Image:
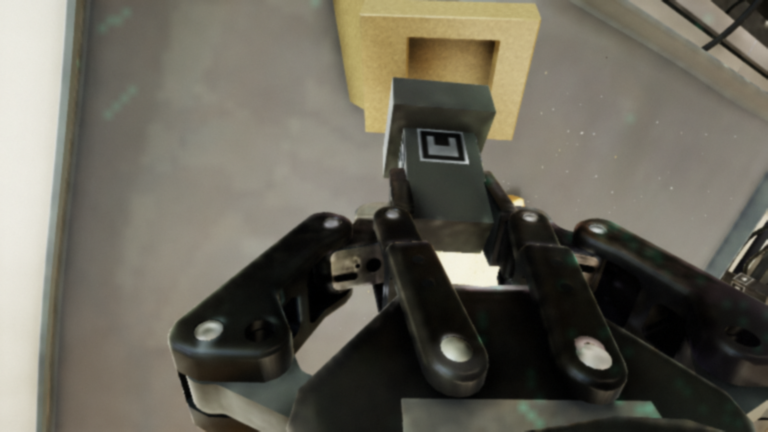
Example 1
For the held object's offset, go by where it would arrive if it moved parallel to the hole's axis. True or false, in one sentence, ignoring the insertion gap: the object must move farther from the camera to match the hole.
False, it must not move farther from the camera.
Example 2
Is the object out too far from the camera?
Yes
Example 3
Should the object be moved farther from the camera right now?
No
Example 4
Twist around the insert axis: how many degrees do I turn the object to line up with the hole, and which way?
7°, counterclockwise
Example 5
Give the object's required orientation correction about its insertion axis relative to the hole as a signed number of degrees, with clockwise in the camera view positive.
-7°
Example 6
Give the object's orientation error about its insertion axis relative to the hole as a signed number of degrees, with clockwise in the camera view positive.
7°
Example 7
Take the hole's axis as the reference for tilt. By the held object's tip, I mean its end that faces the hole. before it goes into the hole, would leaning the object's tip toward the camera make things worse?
yes
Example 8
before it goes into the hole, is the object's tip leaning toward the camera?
yes
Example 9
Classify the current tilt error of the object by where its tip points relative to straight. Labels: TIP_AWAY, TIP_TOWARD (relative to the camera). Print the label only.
TIP_TOWARD
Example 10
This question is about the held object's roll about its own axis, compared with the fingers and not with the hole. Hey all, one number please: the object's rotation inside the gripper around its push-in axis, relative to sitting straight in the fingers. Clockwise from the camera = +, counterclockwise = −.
3°
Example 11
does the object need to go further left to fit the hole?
no
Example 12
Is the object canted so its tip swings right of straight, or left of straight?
Left
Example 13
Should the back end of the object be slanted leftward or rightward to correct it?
It should be slanted leftward.
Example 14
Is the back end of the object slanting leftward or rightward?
It slants rightward.
